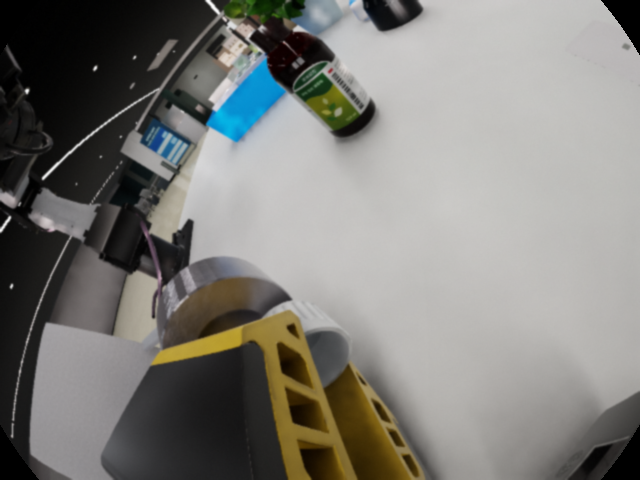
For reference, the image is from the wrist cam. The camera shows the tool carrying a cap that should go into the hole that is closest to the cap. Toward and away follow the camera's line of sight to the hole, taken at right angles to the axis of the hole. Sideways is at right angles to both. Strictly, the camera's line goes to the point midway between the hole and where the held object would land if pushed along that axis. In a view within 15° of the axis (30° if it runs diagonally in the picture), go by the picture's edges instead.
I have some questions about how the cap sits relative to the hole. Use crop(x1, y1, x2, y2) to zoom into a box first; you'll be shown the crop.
crop(130, 190, 420, 480)
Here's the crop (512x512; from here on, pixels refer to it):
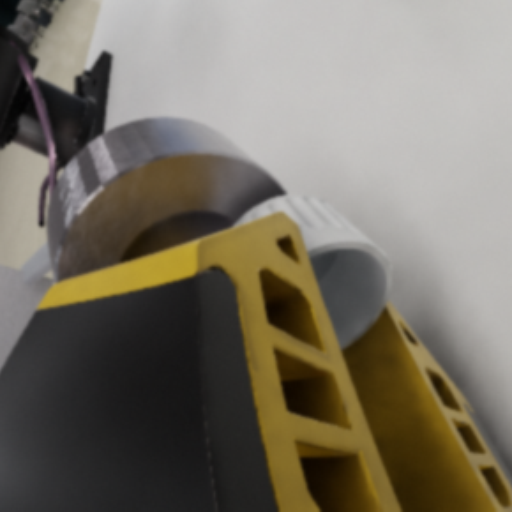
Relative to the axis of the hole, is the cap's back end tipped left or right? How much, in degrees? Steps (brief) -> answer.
Leading end at [282, 250]
10 mm back along its center line: [302, 277]
If it were straight, that would be at [308, 275]
The difference has a component of 6.2 px left
At about 4.93 px/mm, that's 6.2 / 4.93 = 1.3 mm
Its back end leans asin(1.3 / 10) = 7° that way, so its leading end points right
So: 7° left
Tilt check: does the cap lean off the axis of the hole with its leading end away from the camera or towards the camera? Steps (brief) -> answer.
Leading end at [282, 250]
10 mm back along its center line: [302, 277]
If it were straight, that would be at [308, 275]
The difference has a component of 2.6 px towards the camera
At about 3.17 px/mm, that's 2.6 / 3.17 = 0.8 mm
Its back end leans asin(0.8 / 10) = 5° that way, so its leading end points away from the camera
So: away
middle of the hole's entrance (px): [187, 274]
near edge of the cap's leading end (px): [252, 204]
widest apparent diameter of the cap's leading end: 133 px
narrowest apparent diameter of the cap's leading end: 101 px
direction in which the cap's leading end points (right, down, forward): [-0.47, -0.25, 0.85]
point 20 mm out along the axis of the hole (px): [229, 337]
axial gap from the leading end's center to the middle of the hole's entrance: 4.1 mm
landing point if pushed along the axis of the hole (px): [273, 241]
